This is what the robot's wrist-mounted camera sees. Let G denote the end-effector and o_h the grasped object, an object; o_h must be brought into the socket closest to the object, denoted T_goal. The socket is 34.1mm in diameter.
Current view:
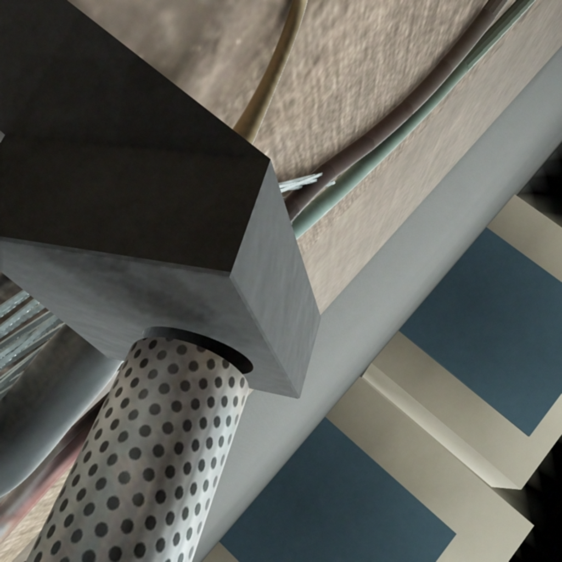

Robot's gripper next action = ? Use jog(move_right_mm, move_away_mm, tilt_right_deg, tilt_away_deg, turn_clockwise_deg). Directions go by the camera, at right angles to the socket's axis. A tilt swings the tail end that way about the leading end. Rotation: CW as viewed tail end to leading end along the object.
jog(0.3, 15.2, 3, 10, 0)
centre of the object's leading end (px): (189, 372)
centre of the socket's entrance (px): (197, 351)
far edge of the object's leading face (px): (181, 394)
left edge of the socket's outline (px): (142, 333)
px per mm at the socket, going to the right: 3.4
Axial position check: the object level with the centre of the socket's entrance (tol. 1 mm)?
no
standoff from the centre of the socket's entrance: 10 mm
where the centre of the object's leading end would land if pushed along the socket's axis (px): (201, 337)
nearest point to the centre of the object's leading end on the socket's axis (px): (186, 384)
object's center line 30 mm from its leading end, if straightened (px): (148, 488)
